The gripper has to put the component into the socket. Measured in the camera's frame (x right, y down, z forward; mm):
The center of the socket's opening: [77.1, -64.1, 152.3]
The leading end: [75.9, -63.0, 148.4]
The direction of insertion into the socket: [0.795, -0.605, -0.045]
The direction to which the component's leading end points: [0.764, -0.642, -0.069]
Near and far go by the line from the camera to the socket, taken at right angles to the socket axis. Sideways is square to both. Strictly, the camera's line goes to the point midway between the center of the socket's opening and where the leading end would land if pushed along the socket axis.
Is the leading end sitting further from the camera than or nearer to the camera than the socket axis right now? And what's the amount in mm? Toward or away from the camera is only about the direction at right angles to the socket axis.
4.0 mm nearer
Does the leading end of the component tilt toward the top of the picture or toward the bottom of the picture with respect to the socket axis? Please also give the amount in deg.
3 degrees up
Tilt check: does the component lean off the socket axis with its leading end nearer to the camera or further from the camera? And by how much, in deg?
1 degree nearer
